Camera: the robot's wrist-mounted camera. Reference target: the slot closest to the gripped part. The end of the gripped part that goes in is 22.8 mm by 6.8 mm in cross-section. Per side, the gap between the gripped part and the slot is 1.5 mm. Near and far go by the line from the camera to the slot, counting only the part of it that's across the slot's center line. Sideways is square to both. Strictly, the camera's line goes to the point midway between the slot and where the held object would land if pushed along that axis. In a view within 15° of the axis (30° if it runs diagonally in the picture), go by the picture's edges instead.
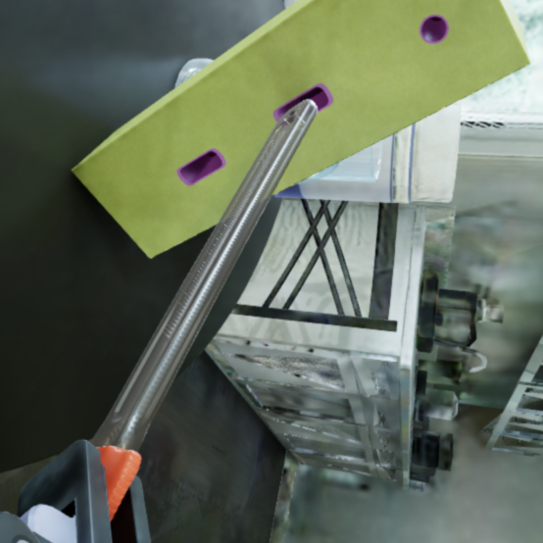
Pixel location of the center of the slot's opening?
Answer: (302,107)
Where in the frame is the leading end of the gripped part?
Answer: (302,108)
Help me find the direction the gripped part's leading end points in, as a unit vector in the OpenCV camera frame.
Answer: [0.33, -0.69, 0.64]
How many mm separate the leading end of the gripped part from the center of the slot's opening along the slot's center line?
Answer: 2 mm
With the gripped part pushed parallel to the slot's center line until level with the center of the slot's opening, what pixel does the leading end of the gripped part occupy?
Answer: (303,106)
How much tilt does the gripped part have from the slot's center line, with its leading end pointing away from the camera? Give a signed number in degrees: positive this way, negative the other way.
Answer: -10.7
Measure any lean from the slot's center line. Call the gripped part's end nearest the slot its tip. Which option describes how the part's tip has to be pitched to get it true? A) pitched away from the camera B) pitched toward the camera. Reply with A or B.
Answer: A
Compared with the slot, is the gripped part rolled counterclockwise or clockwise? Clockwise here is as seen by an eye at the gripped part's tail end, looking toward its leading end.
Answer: Counterclockwise
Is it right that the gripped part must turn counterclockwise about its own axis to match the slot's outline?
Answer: No
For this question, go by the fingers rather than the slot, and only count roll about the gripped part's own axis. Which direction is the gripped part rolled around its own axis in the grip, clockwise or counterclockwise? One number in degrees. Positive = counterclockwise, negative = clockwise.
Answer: 8.2
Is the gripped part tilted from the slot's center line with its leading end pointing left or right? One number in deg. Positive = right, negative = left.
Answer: 0.0
